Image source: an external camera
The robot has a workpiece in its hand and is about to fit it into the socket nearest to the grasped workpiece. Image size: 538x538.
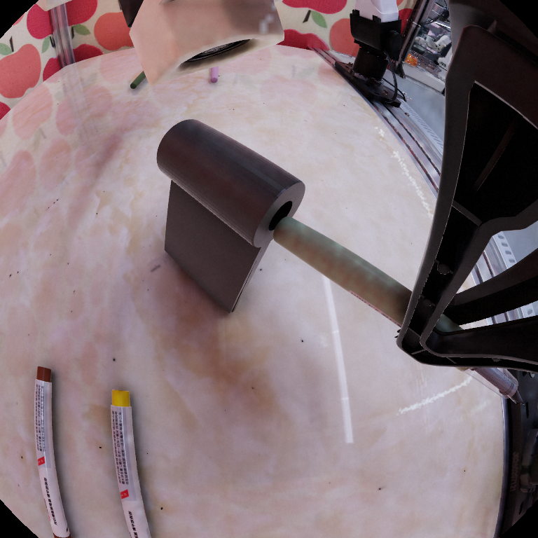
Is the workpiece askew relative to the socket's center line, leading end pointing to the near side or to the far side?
far side
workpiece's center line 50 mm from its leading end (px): [407, 310]
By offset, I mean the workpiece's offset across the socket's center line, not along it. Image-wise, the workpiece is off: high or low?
Low
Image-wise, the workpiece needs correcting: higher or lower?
Higher
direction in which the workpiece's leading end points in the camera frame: [-0.80, -0.54, 0.27]
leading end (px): [279, 227]
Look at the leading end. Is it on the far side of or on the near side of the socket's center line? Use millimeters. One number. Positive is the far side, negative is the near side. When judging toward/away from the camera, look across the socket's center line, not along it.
1
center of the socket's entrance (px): [280, 216]
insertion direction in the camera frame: [-0.75, -0.63, 0.20]
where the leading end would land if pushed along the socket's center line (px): [275, 224]
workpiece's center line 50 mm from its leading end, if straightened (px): [395, 322]
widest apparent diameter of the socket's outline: 37 px
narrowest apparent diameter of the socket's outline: 11 px
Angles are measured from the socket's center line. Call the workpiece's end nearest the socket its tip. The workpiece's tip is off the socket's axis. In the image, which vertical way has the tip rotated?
Down
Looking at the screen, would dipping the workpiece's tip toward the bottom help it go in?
No
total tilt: 6.9°
